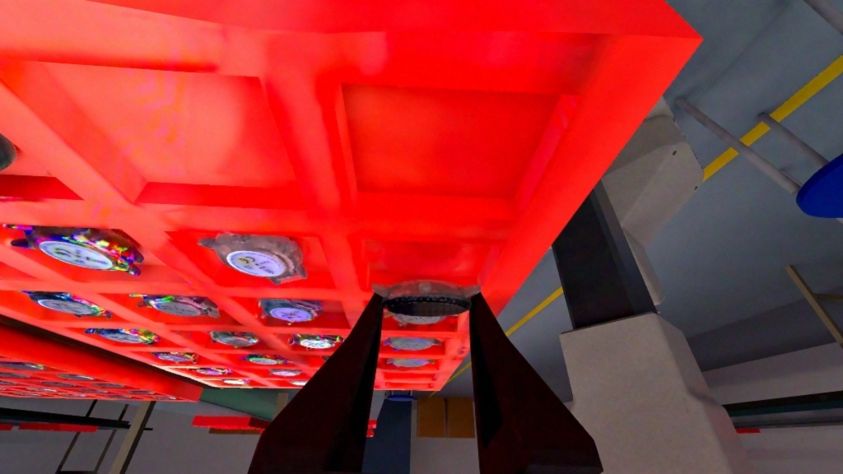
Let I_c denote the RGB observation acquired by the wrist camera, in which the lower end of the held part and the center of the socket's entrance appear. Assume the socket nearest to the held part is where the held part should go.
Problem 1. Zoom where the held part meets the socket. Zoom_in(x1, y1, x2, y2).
zoom_in(280, 130, 540, 390)
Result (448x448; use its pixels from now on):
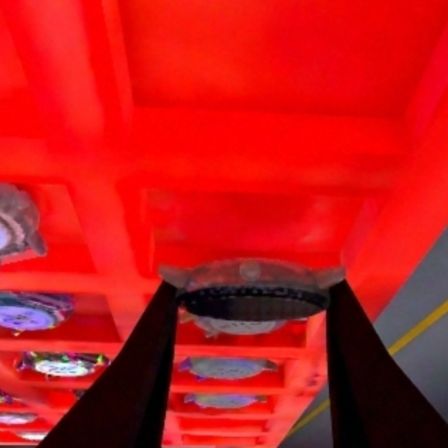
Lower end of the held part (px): (252, 271)
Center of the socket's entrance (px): (254, 241)
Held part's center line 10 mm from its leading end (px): (252, 306)
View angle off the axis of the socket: 62.0°
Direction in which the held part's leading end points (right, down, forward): [0.02, -0.92, 0.40]
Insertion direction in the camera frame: [0.01, -0.83, 0.56]
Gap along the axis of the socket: 13.0 mm
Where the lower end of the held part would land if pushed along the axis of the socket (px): (252, 231)

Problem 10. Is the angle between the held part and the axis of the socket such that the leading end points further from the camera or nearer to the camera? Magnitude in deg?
Nearer, 10.3°

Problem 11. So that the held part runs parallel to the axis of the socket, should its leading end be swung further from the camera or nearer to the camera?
Further

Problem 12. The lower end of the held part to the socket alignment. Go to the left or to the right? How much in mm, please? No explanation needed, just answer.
Right, 0.4 mm

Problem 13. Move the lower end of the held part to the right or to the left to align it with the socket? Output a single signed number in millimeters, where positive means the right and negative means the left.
0.4

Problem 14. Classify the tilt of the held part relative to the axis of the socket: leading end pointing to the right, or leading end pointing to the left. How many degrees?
Right, 0.5°

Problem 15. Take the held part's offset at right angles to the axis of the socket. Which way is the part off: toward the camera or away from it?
Toward the camera, 6.2 mm.

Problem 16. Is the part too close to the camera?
Yes.
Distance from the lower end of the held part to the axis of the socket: 6.2 mm
